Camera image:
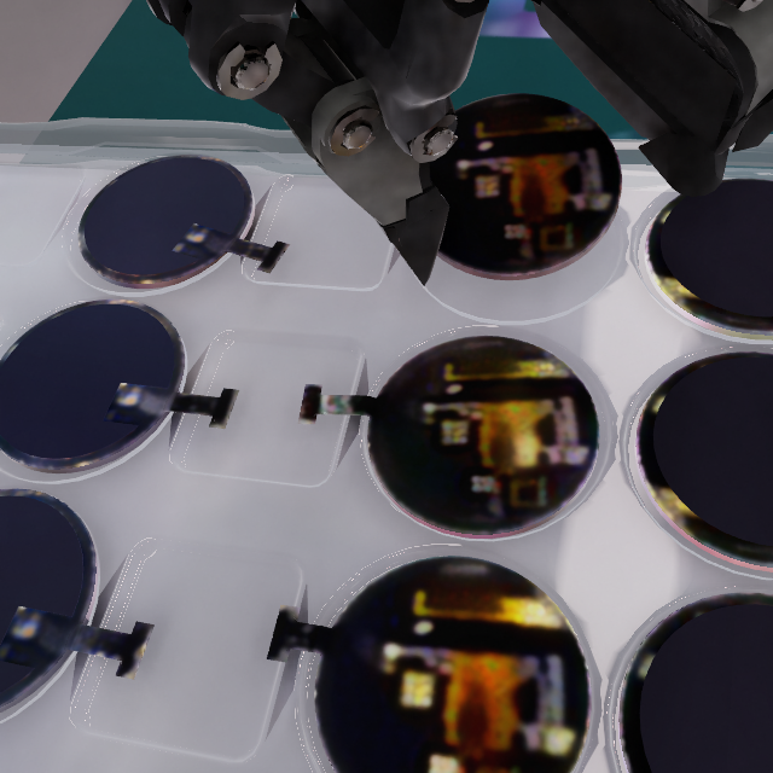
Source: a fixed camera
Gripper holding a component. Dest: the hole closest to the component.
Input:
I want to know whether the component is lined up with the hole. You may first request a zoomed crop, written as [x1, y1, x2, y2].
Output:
[313, 0, 773, 460]
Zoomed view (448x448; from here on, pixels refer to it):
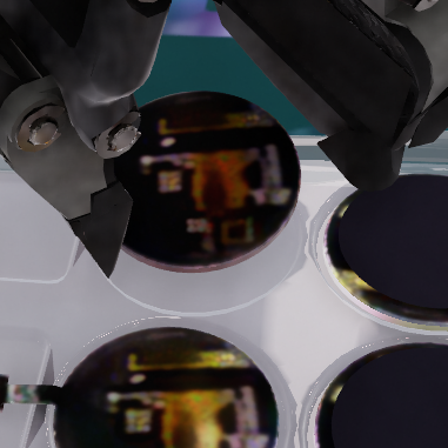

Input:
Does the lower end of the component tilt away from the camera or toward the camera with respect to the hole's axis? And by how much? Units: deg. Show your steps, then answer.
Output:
If it were straight, the component would be seen about 47° from end-on
It's seen about 34° from end-on
Its back end leans 47 - 34 = 13° toward the camera, so its lower end points away from the camera
Answer: away, 13 degrees

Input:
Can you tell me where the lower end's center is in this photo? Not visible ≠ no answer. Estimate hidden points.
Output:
(193, 182)

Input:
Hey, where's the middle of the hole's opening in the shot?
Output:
(196, 231)

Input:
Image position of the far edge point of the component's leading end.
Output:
(193, 99)

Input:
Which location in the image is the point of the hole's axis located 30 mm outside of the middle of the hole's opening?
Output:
(195, 128)

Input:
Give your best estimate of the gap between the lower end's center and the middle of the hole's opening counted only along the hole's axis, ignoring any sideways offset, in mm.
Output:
14.9 mm

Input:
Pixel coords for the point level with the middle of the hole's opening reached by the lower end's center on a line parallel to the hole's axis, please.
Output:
(194, 230)
